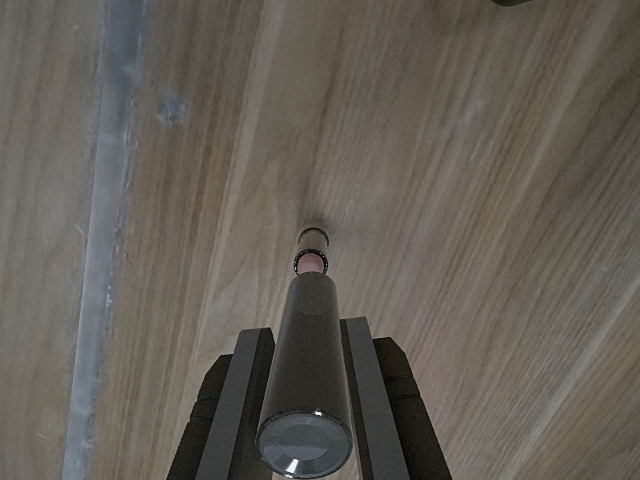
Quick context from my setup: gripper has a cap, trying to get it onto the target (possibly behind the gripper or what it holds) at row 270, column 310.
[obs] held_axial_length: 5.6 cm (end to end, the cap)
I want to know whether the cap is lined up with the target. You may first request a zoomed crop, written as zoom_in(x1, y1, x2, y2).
zoom_in(260, 240, 380, 360)
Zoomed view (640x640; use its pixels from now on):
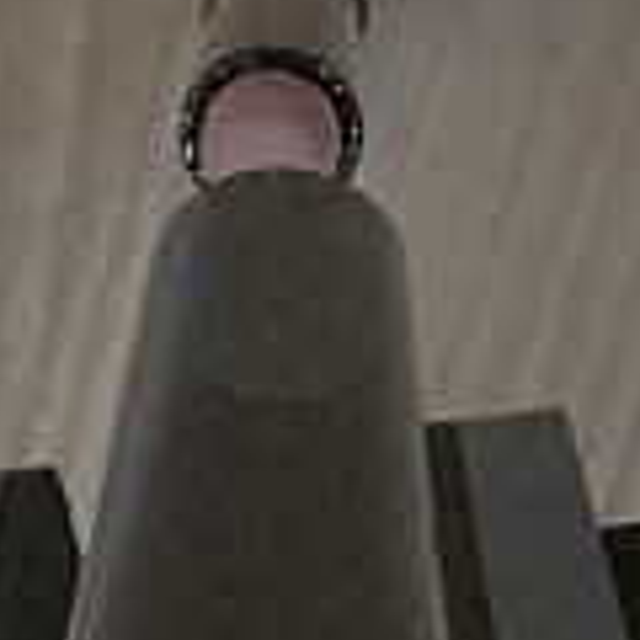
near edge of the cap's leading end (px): (292, 167)
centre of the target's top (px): (267, 164)
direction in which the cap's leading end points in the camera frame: [0.00, -0.32, 0.95]
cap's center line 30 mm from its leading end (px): (264, 583)
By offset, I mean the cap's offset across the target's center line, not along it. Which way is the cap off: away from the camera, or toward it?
away
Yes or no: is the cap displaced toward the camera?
No
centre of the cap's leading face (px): (280, 288)
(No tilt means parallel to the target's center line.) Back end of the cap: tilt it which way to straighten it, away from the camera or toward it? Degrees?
Toward the camera, 4°
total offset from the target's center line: 2.5 mm
